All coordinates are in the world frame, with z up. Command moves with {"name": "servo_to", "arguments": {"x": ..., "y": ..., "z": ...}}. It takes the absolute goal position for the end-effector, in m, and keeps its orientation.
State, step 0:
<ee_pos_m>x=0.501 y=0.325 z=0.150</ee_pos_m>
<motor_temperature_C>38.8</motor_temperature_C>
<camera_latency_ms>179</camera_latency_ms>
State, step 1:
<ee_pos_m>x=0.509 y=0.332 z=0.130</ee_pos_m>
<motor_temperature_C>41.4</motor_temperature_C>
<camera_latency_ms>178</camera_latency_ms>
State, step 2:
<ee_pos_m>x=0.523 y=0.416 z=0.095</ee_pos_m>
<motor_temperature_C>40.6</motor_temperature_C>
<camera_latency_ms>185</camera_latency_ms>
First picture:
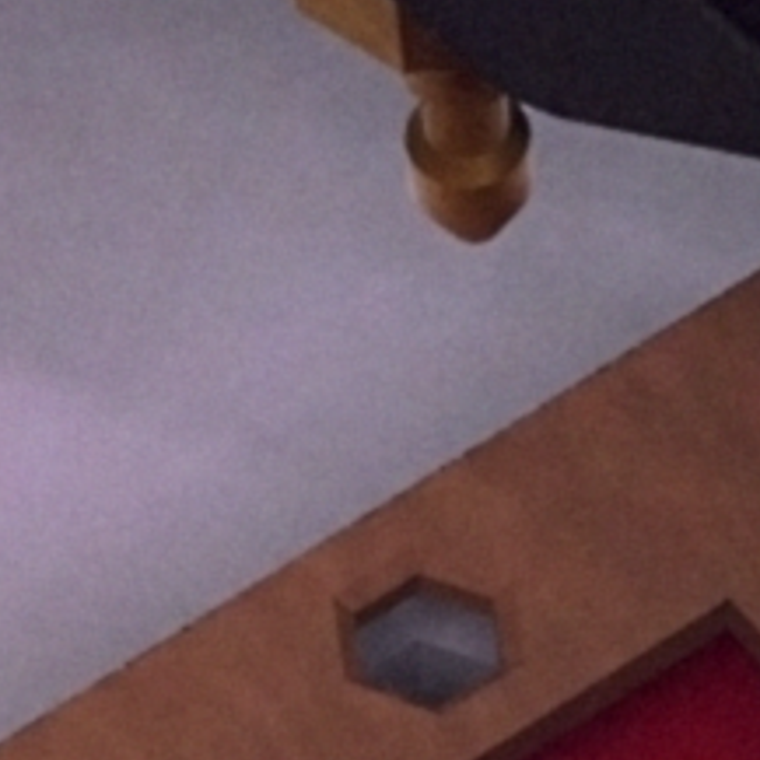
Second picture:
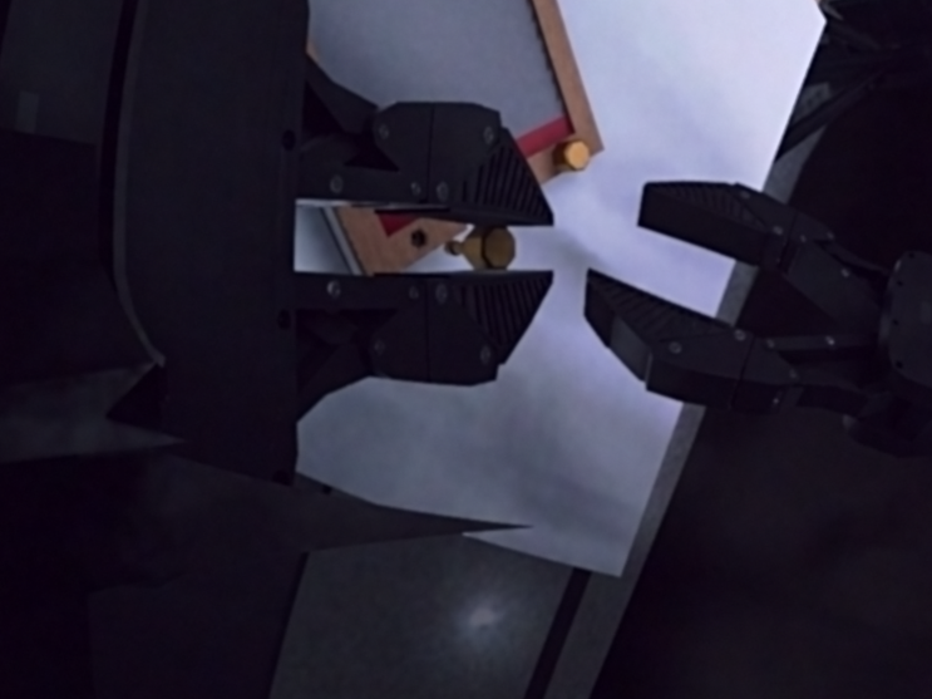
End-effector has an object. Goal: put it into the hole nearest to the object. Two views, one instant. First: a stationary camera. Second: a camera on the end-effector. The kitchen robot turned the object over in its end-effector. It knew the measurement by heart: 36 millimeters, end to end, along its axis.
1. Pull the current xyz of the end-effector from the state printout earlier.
x=0.523 y=0.416 z=0.095
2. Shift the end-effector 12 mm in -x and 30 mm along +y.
{"name": "servo_to", "arguments": {"x": 0.511, "y": 0.446, "z": 0.095}}
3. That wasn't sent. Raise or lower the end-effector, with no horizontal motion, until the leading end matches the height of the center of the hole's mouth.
{"name": "servo_to", "arguments": {"x": 0.523, "y": 0.416, "z": 0.065}}
